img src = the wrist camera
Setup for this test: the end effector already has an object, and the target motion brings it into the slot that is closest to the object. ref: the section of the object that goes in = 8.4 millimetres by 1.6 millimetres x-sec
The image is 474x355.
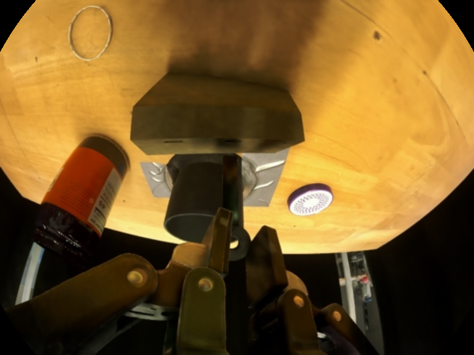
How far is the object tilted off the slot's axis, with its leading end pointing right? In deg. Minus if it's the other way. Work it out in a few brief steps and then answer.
Leading end at (230, 155)
50 mm back along its center line: (233, 247)
If it were straight, that would be at (235, 245)
The difference has a component of 2.0 px left
At about 1.83 px/mm, that's 2.0 / 1.83 = 1.1 mm
Its back end leans asin(1.1 / 50) = 1° that way, so its leading end points right
Final answer: 1
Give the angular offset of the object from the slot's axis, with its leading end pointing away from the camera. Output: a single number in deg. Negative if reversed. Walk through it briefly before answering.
Leading end at (230, 155)
50 mm back along its center line: (233, 247)
If it were straight, that would be at (235, 245)
The difference has a component of 2.3 px toward the camera
At about 0.57 px/mm, that's 2.3 / 0.57 = 4.0 mm
Its back end leans asin(4.0 / 50) = 5° that way, so its leading end points away from the camera
Final answer: 5
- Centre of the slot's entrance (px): (233, 141)
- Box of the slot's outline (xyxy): [223, 140, 242, 142]
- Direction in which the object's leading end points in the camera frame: [-0.03, -0.99, 0.13]
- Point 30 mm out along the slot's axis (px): (236, 195)
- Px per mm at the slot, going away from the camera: 0.4
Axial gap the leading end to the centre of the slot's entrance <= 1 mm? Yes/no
No
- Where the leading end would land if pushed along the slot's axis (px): (229, 141)
